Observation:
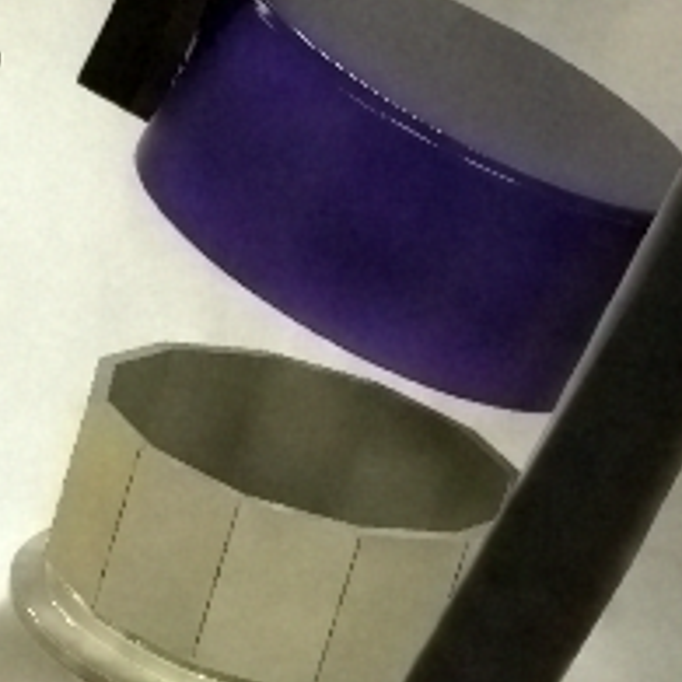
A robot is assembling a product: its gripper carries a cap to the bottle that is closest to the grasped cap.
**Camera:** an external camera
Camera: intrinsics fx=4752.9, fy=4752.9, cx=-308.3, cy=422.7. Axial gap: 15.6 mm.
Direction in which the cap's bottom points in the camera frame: [-0.42, 0.83, 0.37]
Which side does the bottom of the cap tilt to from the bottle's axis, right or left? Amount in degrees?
11° left
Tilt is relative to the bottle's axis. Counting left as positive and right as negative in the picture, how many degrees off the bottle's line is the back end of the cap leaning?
-11°
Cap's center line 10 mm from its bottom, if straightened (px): (406, 154)
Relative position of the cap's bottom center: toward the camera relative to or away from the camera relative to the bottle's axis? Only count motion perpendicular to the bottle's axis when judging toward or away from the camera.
Toward
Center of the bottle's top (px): (310, 437)
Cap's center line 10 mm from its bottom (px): (430, 163)
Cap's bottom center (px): (369, 274)
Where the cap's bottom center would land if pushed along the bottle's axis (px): (313, 457)
